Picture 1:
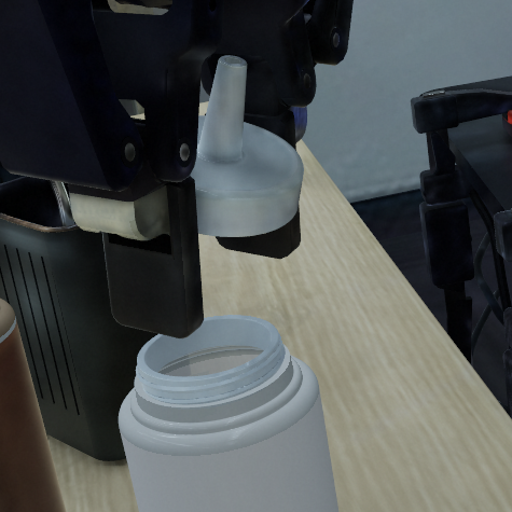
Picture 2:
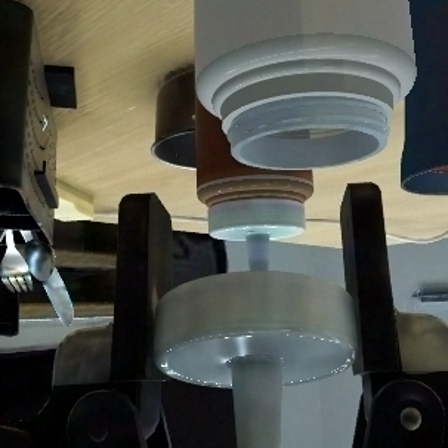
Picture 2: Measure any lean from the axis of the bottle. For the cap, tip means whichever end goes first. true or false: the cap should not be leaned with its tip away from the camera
true
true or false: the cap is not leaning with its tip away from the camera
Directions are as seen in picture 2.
false
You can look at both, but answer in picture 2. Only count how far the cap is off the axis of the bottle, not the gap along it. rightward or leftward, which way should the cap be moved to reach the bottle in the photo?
rightward
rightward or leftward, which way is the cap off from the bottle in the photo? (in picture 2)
leftward
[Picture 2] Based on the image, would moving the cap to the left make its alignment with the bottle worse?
Yes
